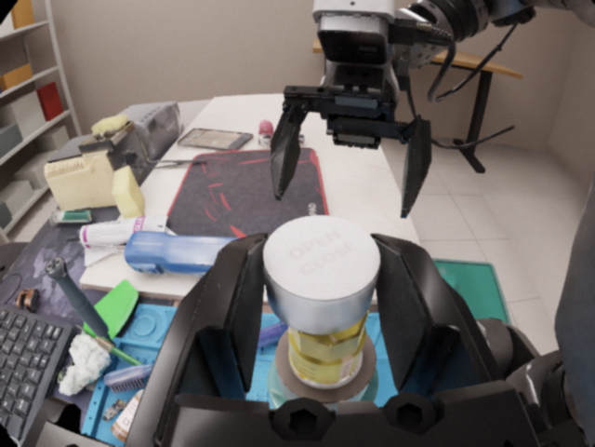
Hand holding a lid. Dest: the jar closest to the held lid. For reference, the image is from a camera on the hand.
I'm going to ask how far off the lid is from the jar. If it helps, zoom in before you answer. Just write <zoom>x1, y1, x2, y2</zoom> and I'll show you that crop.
<zoom>240, 210, 430, 400</zoom>
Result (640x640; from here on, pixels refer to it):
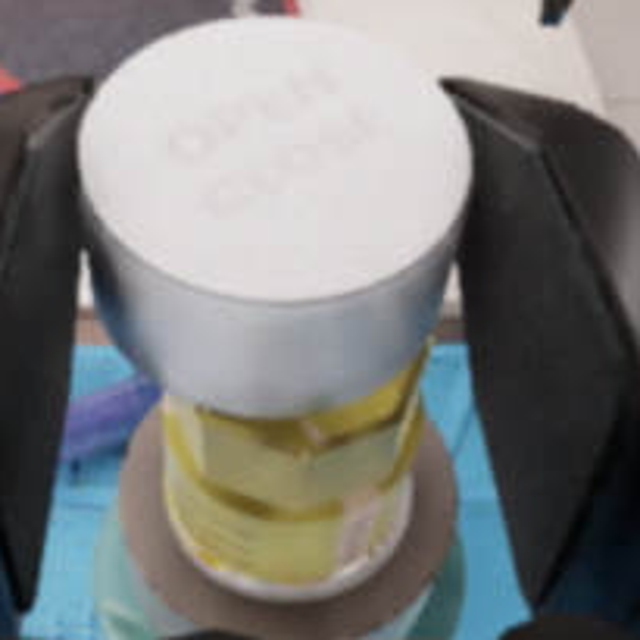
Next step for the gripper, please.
Move the lid 3.9 mm to the right and 4.0 mm away from the viewer. Then guide it straight on.
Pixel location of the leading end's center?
[268, 263]
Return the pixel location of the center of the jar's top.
[300, 340]
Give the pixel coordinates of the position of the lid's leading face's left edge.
[92, 248]
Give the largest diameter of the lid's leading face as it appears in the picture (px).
355
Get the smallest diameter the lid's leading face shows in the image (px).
280
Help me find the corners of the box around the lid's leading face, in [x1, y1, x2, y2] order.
[89, 137, 444, 417]
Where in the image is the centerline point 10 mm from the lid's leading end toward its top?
[272, 194]
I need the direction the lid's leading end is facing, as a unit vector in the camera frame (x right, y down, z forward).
[0.01, 0.77, 0.64]
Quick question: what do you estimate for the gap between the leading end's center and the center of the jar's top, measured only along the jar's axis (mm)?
19.0
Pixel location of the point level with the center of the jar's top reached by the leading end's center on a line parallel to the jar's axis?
[262, 368]
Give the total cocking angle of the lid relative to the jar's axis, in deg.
1
